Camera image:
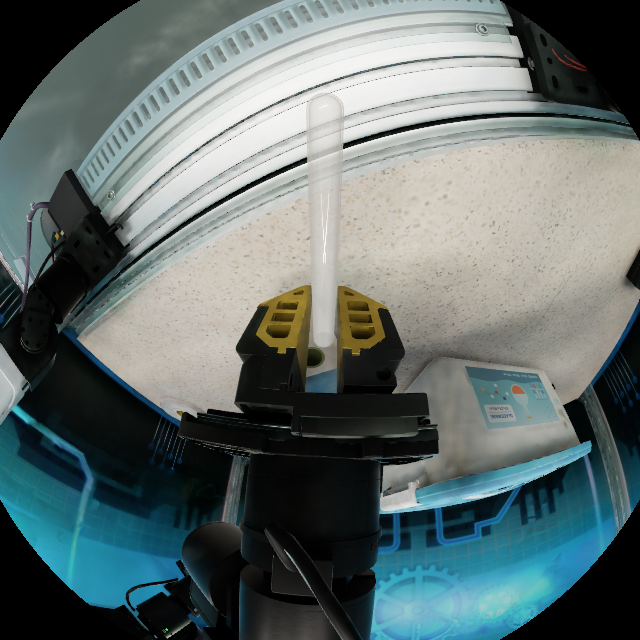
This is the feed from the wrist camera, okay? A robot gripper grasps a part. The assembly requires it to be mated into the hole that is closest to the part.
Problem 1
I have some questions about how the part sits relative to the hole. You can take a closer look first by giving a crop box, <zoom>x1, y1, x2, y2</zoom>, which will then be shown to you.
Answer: <zoom>250, 270, 380, 400</zoom>
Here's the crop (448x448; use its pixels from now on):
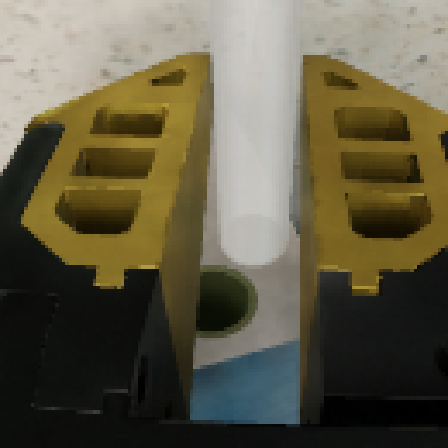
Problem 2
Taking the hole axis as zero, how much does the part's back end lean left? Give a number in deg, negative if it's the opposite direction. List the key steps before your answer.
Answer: Leading end at (253, 239)
50 mm back along its center line: (255, 62)
If it were straight, that would be at (255, 45)
The difference has a component of 1.0 px left
At about 5.9 px/mm, that's 1.0 / 5.9 = 0.2 mm
Its back end leans asin(0.2 / 50) = 0° that way
Answer: 0
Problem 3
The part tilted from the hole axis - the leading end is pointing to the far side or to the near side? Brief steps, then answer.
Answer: If it were straight, the part would be seen about 41° from end-on
It's seen about 36° from end-on
Its back end leans 41 - 36 = 5° to the near side, so its leading end points to the far side
Answer: far side
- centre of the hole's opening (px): (211, 300)
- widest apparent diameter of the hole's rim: 76 px
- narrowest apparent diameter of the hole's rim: 60 px
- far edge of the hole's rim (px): (211, 271)
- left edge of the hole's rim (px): (173, 301)
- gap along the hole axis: 21.6 mm
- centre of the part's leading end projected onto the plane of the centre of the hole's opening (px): (253, 301)
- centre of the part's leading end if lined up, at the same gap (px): (208, 238)
